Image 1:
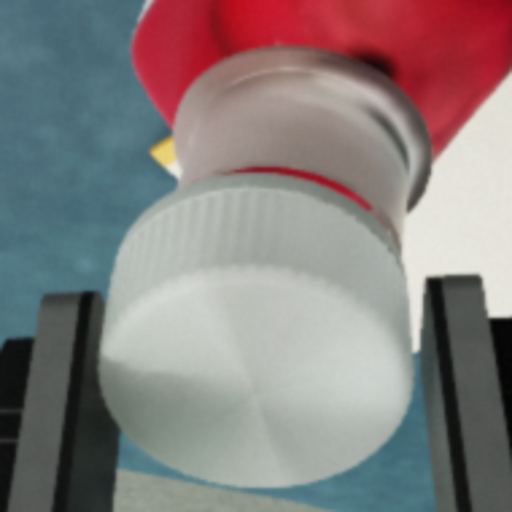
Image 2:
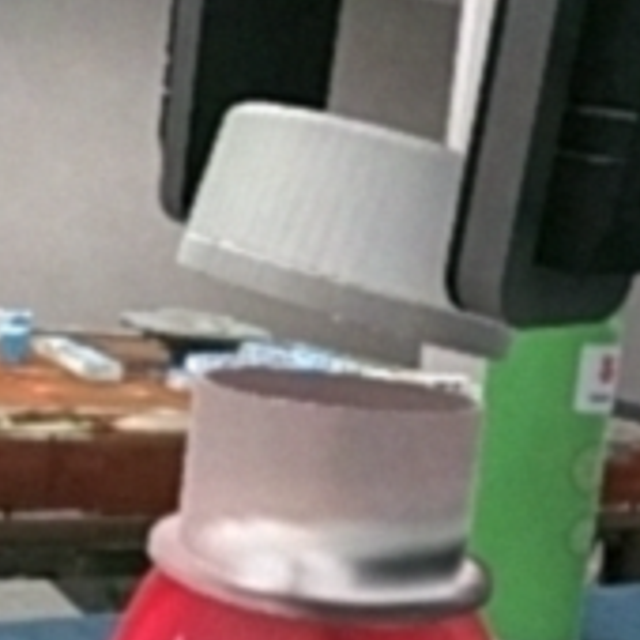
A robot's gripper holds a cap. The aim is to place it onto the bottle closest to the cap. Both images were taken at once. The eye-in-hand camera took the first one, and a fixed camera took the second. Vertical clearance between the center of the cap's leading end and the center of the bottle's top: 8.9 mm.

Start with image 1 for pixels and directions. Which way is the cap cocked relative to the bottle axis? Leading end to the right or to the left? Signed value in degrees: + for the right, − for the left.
-6

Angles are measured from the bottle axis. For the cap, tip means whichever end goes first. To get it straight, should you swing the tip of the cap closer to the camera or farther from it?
closer

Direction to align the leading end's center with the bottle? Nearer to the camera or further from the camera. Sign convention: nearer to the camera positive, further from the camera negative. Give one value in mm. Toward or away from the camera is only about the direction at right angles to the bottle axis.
-0.3
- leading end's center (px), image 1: [260, 292]
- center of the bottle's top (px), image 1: [283, 250]
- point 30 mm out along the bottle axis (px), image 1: [252, 423]
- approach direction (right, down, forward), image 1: [0.14, -0.76, 0.63]
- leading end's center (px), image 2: [338, 310]
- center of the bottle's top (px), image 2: [338, 385]
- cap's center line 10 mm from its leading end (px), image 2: [363, 229]
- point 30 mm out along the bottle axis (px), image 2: [366, 131]
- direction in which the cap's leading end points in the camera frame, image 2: [-0.29, 0.95, 0.12]
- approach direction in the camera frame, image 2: [-0.09, 0.99, 0.10]
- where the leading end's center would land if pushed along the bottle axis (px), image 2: [329, 383]
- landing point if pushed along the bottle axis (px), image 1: [269, 246]
